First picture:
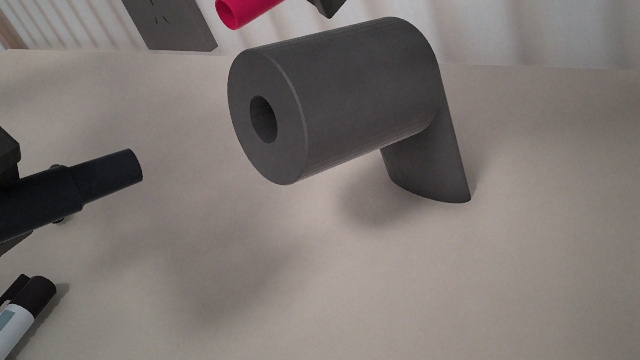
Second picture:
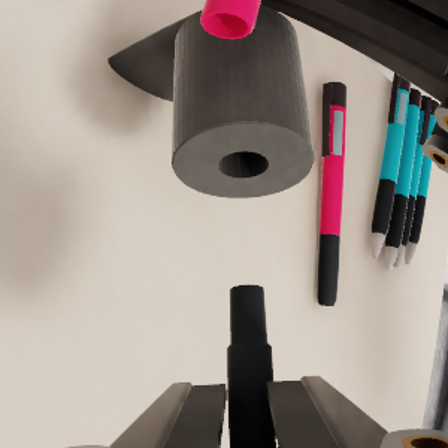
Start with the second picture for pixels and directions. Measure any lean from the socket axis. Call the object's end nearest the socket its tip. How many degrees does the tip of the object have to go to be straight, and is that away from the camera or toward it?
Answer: 2°, away from the camera
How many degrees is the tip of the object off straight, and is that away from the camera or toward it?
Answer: 2°, toward the camera
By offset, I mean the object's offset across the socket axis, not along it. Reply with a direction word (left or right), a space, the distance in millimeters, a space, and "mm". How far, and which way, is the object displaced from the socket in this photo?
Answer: left 1 mm
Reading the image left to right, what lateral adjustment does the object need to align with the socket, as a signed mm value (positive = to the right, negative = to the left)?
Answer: +1 mm
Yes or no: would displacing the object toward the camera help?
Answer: Yes
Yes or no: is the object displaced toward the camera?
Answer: No
